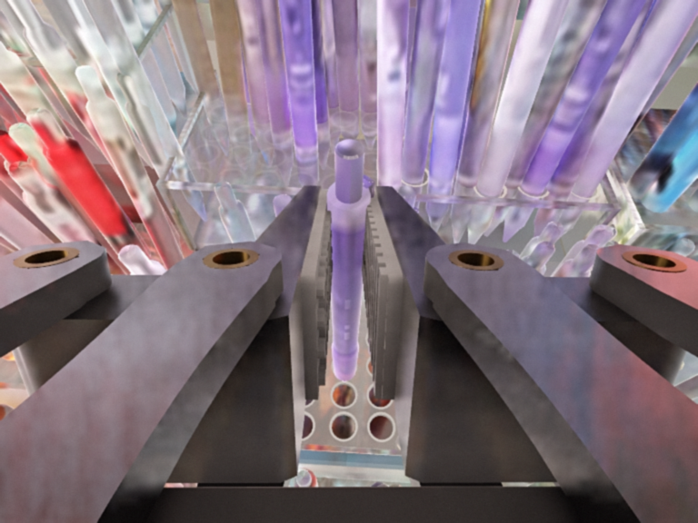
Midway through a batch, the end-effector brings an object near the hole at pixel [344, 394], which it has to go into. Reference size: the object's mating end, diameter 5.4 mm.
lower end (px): (344, 380)
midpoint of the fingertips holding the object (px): (347, 232)
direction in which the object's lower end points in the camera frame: [-0.02, 0.56, 0.83]
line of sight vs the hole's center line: 15 degrees
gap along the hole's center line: 0.0049 m
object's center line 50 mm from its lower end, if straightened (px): (345, 341)
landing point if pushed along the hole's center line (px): (344, 383)
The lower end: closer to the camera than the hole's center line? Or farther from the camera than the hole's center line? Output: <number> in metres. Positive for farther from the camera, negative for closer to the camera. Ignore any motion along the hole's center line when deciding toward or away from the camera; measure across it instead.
0.0055
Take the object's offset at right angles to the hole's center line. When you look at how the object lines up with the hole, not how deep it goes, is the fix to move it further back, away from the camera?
No
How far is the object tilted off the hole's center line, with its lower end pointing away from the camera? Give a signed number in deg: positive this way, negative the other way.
0
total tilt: 0 degrees
